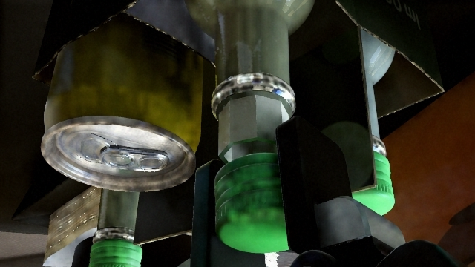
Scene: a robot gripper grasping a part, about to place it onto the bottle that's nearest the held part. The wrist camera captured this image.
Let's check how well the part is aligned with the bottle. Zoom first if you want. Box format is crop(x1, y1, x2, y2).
crop(200, 90, 360, 250)
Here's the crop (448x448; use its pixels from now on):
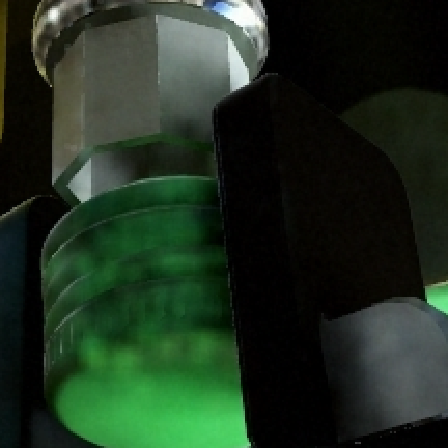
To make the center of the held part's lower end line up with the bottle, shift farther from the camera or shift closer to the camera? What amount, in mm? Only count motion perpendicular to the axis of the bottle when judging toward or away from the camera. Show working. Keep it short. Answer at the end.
Leading end at (173, 243), bottle at (155, 186)
Gap along the axis ≈ 7.2 mm
Pushed straight on, it lands at (171, 178)
Its miss has a component of 7.4 px closer to the camera
Scale that way ≈ 4.82 px/mm
Offset = 7.4 / 4.82 = 1.5 mm
Answer: farther, 1.5 mm
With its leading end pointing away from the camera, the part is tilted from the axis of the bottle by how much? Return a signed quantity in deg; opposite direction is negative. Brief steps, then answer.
Leading end at (173, 243)
10 mm back along its center line: (179, 333)
If it were straight, that would be at (177, 338)
The difference has a component of 4.6 px closer to the camera
At about 4.17 px/mm, that's 4.6 / 4.17 = 1.1 mm
Its tail end leans asin(1.1 / 10) = 6° that way, so its leading end points farther from the camera
Answer: 6
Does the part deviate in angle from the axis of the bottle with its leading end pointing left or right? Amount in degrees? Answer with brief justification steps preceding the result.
Leading end at (173, 243)
10 mm back along its center line: (179, 333)
If it were straight, that would be at (177, 338)
The difference has a component of 2.2 px right
At about 10.73 px/mm, that's 2.2 / 10.73 = 0.2 mm
Its tail end leans asin(0.2 / 10) = 1° that way, so its leading end points left
Answer: left, 1 degree
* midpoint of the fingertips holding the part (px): (181, 187)
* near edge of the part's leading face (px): (171, 166)
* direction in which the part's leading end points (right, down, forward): [-0.02, -0.79, 0.61]
